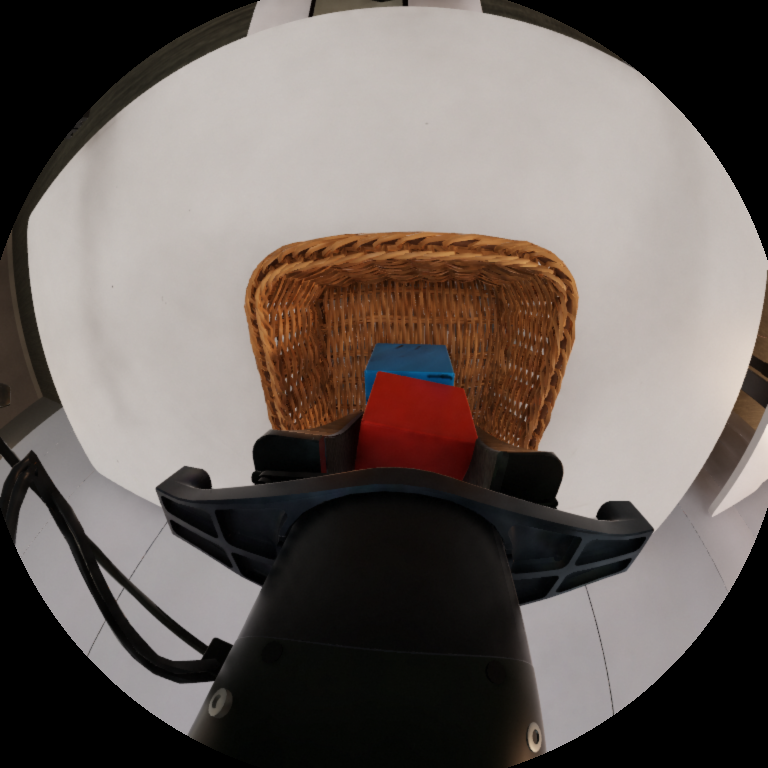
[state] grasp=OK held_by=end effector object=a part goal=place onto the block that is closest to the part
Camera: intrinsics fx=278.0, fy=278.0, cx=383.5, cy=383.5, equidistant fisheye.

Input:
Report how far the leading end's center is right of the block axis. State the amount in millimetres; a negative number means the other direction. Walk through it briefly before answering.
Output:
Leading end at (412, 416), block at (408, 411)
Gap along the axis ≈ 1.5 mm
Pushed straight on, it lands at (412, 414)
Its miss has a component of 4.0 px right
Scale that way ≈ 1.7 px/mm
Offset = 4.0 / 1.7 = 2.4 mm
So: +2.4
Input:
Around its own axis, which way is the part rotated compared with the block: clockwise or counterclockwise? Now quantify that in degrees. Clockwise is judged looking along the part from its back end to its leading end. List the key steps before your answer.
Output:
Across its leading end, its midline runs from (371, 407) to (452, 423)
Matched to the block, that would run from (370, 414) to (453, 417)
So it's rolled about 11° clockwise
So: clockwise, 11°
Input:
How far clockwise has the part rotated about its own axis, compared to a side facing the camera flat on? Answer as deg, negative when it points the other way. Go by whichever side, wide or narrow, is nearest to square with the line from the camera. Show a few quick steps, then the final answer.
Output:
Across its leading end, its midline runs from (371, 407) to (452, 423)
Square to the camera, that would run from (370, 414) to (453, 417)
So it's rolled about 10° clockwise
So: +10
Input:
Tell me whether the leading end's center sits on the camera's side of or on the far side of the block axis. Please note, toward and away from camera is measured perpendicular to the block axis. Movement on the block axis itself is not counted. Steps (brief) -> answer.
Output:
Leading end at (412, 416), block at (408, 411)
Gap along the axis ≈ 1.5 mm
Pushed straight on, it lands at (412, 414)
Its miss has a component of 3.4 px away from the camera
Scale that way ≈ 1.44 px/mm
Offset = 3.4 / 1.44 = 2.4 mm
So: far side
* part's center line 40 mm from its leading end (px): (409, 462)
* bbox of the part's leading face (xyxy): [365, 369, 464, 454]
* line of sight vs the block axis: 32°
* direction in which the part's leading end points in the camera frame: [0.11, -0.45, 0.89]
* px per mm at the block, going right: 1.7
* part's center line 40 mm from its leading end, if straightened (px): (410, 462)
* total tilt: 1°
